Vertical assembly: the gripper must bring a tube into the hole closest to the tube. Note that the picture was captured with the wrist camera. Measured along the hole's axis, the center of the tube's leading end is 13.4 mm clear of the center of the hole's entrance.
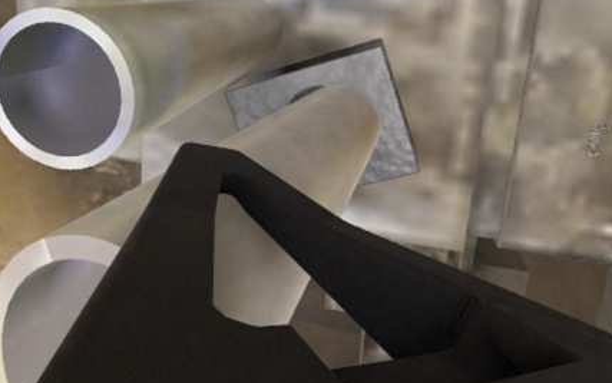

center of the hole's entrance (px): (321, 124)
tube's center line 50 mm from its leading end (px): (311, 153)
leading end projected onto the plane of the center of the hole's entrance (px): (340, 118)
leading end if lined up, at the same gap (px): (318, 132)

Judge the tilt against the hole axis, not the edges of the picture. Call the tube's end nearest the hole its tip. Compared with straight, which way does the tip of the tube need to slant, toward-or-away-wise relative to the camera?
Toward the camera

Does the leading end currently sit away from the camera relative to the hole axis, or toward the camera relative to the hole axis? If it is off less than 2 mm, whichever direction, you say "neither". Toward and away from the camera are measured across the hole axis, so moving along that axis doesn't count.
toward

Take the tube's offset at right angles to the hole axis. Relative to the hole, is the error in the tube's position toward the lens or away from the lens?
Toward the lens
